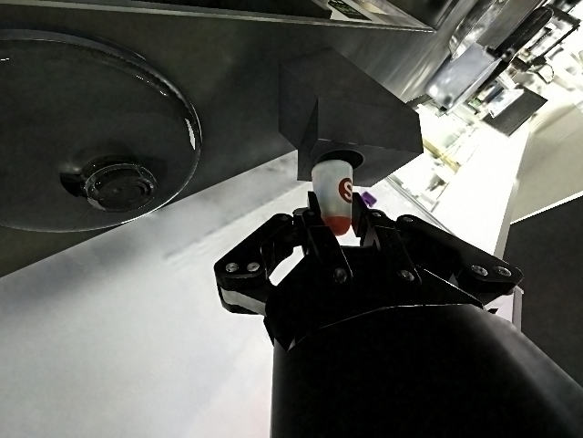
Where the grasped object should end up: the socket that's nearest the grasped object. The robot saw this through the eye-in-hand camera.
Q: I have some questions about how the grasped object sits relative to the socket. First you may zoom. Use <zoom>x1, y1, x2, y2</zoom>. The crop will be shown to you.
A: <zoom>250, 90, 400, 240</zoom>
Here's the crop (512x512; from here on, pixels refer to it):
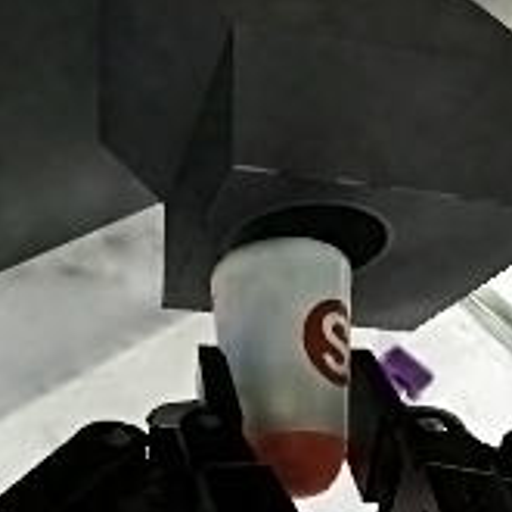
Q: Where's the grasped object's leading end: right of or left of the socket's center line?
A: Left
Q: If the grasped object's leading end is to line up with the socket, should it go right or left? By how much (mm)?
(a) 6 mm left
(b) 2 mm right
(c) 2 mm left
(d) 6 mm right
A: d
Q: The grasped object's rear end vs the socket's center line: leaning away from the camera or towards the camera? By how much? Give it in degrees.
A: Away, 1°
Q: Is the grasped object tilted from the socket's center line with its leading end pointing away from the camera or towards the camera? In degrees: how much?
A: Towards, 1°
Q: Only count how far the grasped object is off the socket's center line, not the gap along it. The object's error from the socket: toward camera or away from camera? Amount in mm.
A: Away from camera, 3 mm.
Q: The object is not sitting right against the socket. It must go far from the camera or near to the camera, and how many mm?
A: Near to the camera, by 3 mm.
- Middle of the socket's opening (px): (305, 247)
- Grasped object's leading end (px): (279, 265)
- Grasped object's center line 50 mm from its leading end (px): (285, 458)
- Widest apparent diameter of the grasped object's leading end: 132 px
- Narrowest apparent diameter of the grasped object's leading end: 58 px
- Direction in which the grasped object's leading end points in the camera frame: [0.01, -0.98, 0.20]
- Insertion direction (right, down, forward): [0.03, -0.98, 0.22]
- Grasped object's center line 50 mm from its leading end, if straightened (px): (282, 457)
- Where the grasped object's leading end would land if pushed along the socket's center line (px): (279, 254)
